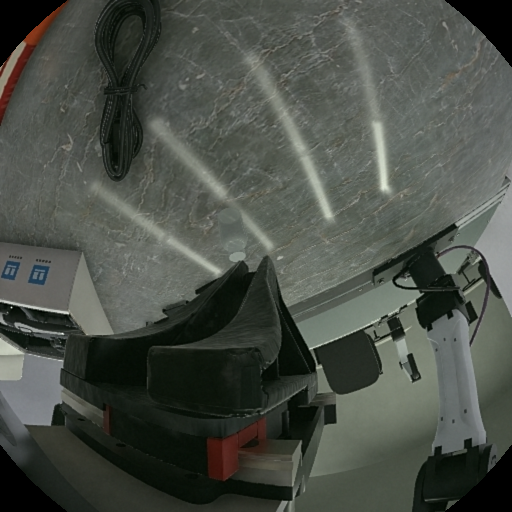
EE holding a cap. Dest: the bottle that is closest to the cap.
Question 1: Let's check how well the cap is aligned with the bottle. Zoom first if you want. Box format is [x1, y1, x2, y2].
[190, 210, 290, 310]
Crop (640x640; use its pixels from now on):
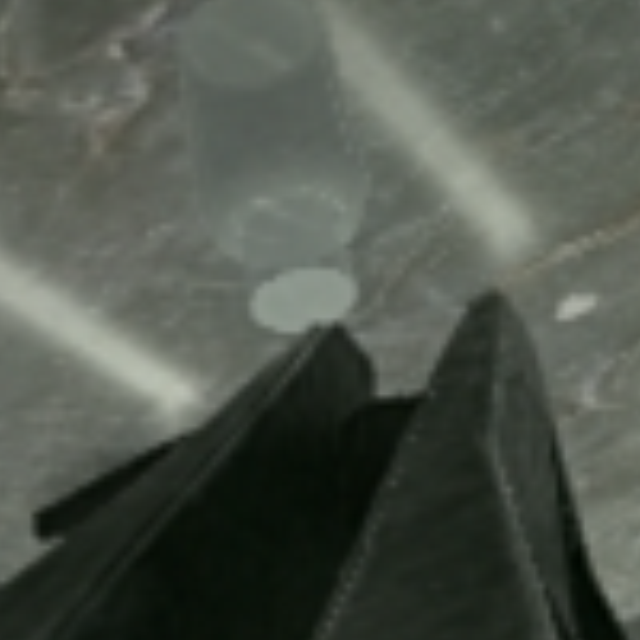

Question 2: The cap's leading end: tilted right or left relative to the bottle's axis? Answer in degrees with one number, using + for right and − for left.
10

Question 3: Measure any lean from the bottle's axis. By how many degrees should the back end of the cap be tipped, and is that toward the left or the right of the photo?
10°, toward the right.

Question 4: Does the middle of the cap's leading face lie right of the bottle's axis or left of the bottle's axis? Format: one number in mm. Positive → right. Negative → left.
8.8

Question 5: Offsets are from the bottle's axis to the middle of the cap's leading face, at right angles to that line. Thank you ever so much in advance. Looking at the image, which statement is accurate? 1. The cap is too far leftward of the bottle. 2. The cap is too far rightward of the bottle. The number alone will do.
2

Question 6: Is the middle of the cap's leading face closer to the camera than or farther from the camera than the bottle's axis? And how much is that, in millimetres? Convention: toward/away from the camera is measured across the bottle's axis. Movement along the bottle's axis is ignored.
closer, 1.2 mm
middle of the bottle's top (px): [303, 301]
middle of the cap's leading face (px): [415, 422]
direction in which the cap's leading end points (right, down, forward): [-0.05, -0.88, 0.47]
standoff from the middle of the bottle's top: 18.9 mm
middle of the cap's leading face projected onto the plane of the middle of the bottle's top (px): [380, 277]
